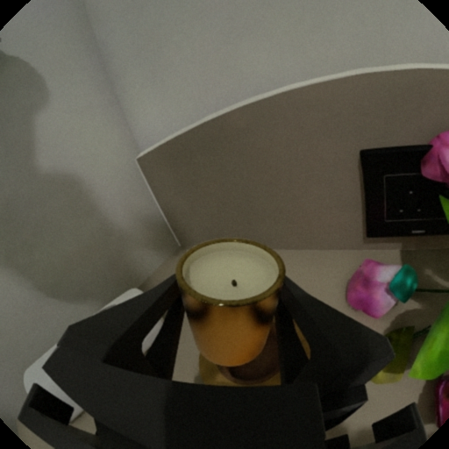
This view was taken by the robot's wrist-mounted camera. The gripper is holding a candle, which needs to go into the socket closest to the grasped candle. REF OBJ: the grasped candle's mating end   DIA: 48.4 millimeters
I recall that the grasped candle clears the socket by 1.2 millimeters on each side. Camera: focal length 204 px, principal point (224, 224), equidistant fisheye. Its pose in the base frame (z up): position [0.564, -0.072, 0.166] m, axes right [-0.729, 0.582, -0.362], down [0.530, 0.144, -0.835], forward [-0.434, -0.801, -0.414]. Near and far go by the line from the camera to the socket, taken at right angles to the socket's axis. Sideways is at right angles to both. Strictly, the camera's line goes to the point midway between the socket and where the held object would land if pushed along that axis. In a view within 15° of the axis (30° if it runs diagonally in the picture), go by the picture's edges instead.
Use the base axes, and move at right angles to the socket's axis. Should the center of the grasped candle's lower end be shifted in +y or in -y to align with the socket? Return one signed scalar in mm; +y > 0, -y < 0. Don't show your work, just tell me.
5
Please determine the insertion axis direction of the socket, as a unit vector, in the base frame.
[0.00, 0.00, -1.00]
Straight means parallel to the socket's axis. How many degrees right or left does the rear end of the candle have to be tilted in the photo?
19° left.
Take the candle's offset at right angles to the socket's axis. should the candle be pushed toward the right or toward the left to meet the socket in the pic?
toward the right
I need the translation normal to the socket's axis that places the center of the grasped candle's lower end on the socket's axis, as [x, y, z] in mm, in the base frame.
[-6.2, 4.8, 0.0]
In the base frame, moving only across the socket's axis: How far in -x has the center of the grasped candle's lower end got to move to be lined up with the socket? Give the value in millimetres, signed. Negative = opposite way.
6
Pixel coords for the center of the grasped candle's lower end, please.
(230, 337)
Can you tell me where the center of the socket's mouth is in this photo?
(251, 349)
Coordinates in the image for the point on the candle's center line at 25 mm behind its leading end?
(230, 314)
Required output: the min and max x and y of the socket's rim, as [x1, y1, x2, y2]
[219, 322, 285, 380]
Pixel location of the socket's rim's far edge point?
(236, 329)
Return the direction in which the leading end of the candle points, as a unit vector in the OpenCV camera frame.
[0.02, 0.90, 0.43]
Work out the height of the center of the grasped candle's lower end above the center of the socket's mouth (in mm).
24
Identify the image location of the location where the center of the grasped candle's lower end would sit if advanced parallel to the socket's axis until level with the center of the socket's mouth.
(241, 352)
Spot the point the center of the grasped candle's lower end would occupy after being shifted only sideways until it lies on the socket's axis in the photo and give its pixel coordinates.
(241, 334)
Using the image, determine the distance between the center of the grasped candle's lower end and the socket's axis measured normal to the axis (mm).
8
